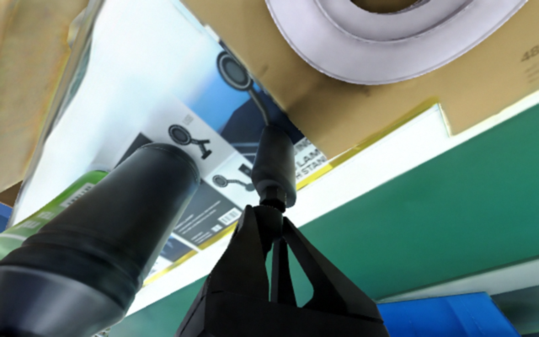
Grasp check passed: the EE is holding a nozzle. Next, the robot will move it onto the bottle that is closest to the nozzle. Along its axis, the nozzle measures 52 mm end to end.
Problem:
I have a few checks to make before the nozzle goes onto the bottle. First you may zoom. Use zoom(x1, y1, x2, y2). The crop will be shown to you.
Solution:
zoom(210, 170, 310, 270)
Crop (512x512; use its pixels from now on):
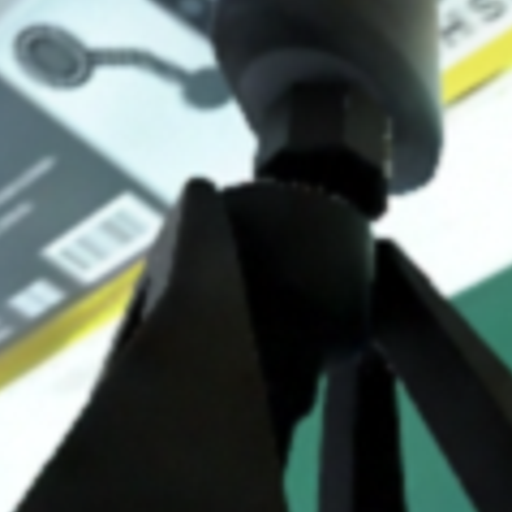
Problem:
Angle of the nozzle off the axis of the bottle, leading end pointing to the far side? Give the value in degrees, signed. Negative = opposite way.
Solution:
-14
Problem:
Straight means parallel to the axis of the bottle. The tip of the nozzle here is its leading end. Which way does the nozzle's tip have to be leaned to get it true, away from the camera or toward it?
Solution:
Away
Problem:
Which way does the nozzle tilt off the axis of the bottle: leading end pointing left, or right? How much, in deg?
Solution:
0°
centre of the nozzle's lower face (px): (281, 228)
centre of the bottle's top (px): (320, 192)
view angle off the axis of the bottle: 46°
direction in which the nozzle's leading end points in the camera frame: [0.10, -0.75, 0.65]
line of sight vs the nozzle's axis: 62°
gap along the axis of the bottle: 8 mm
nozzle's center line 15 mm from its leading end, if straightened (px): (269, 317)
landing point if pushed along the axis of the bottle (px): (287, 185)
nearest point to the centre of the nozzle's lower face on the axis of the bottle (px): (316, 236)
